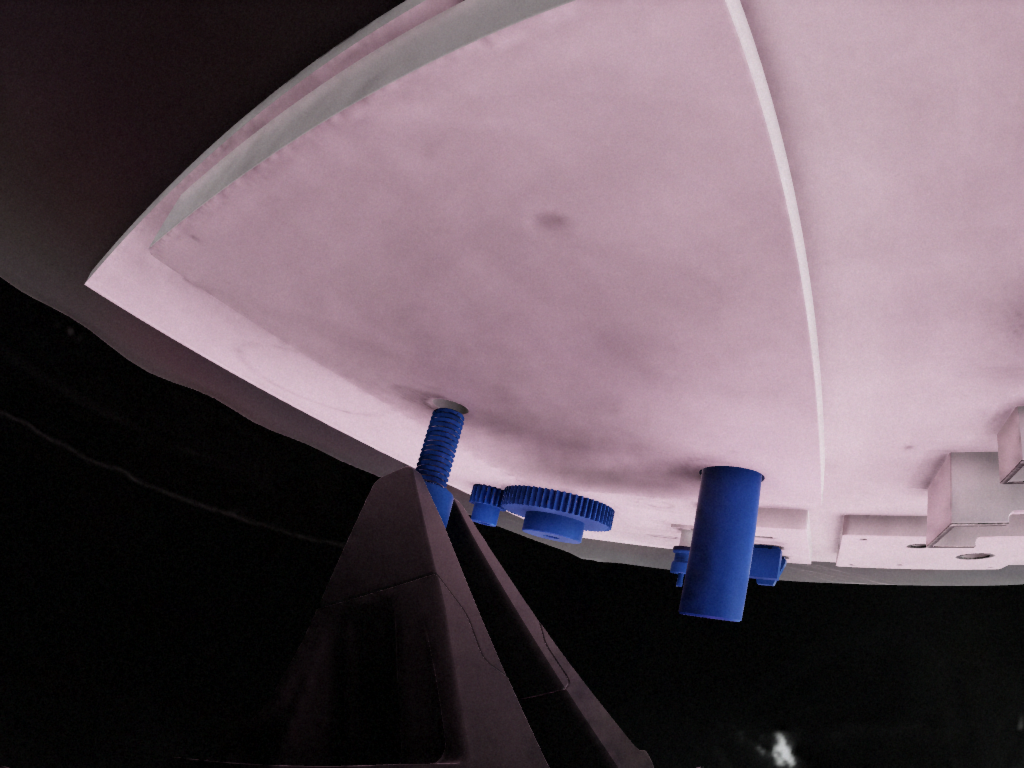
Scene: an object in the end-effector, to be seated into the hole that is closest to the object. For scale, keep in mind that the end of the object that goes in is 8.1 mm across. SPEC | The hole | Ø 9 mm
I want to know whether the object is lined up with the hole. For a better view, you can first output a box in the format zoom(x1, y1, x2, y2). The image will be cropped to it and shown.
zoom(370, 360, 520, 510)
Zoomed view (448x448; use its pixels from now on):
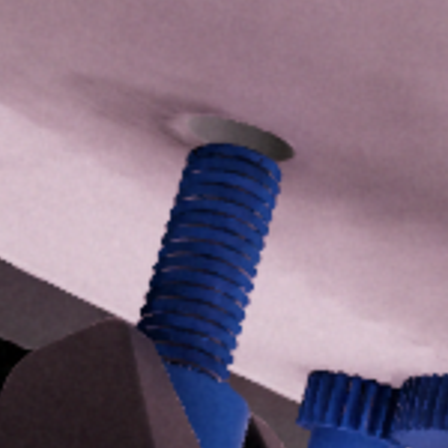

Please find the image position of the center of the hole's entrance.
(239, 140)

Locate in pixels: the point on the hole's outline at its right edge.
(292, 156)

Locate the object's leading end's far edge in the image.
(229, 188)

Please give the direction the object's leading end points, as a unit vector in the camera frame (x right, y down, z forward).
[0.19, -0.83, 0.53]

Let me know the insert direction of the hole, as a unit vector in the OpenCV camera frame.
[0.24, -0.90, 0.36]

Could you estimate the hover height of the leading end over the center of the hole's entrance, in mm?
2

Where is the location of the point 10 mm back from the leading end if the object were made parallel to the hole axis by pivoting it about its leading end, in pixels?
(202, 280)

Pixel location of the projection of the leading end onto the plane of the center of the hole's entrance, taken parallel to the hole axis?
(240, 150)

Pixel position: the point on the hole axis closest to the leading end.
(234, 157)

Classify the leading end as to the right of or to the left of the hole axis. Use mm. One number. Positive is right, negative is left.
0

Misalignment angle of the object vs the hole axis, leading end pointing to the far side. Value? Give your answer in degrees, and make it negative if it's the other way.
11

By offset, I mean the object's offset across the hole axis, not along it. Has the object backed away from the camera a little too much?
Yes

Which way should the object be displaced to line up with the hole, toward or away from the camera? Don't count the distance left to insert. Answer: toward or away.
toward
